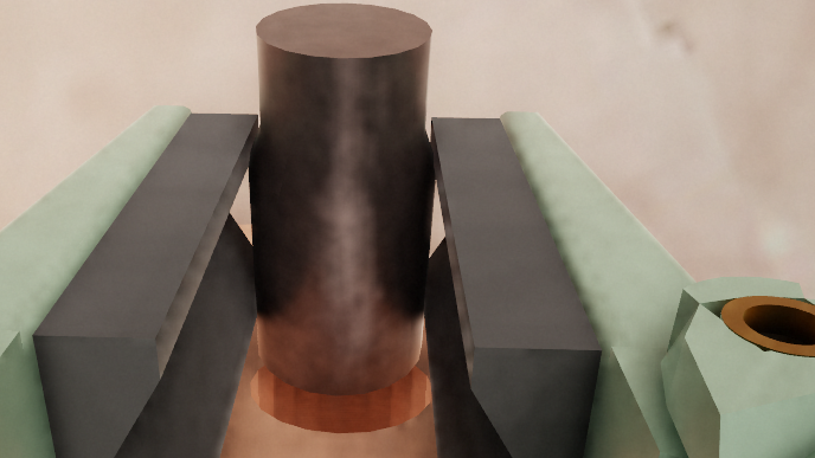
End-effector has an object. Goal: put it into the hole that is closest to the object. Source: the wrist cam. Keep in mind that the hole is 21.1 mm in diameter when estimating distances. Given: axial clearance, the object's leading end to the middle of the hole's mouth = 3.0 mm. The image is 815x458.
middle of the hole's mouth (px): (341, 385)
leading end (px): (339, 341)
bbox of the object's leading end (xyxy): [257, 295, 421, 396]
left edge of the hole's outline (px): (250, 383)
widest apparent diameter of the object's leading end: 164 px
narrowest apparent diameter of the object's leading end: 100 px
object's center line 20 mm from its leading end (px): (341, 195)
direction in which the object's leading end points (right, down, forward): [-0.02, 0.82, 0.58]
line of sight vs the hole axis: 62 degrees
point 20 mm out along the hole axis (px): (345, 221)
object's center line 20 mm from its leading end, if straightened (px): (343, 181)
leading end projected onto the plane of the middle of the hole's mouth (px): (339, 363)

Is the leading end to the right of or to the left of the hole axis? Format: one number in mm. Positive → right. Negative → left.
-0.3

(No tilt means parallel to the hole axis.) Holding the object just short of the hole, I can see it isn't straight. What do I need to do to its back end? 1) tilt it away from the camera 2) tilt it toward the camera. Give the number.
1

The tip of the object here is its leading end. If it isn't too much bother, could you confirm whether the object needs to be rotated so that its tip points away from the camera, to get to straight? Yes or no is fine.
No

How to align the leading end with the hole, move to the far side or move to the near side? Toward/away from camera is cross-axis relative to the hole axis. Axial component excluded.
near side

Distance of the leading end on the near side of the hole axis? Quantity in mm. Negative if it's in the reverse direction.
-5.7

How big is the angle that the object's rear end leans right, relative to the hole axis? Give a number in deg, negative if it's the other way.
0
